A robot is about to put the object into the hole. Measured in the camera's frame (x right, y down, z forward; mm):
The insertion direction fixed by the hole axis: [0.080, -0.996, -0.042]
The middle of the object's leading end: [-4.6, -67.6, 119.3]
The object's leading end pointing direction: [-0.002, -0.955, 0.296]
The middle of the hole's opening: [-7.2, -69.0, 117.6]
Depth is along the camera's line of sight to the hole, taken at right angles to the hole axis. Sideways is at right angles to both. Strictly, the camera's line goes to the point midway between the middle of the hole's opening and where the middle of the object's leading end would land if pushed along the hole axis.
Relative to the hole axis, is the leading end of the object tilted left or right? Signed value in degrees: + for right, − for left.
-3

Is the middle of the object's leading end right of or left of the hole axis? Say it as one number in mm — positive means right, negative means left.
2.8

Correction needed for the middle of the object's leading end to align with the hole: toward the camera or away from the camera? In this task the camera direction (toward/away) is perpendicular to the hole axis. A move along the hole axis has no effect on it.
Toward

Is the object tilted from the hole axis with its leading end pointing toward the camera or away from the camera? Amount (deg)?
20° away
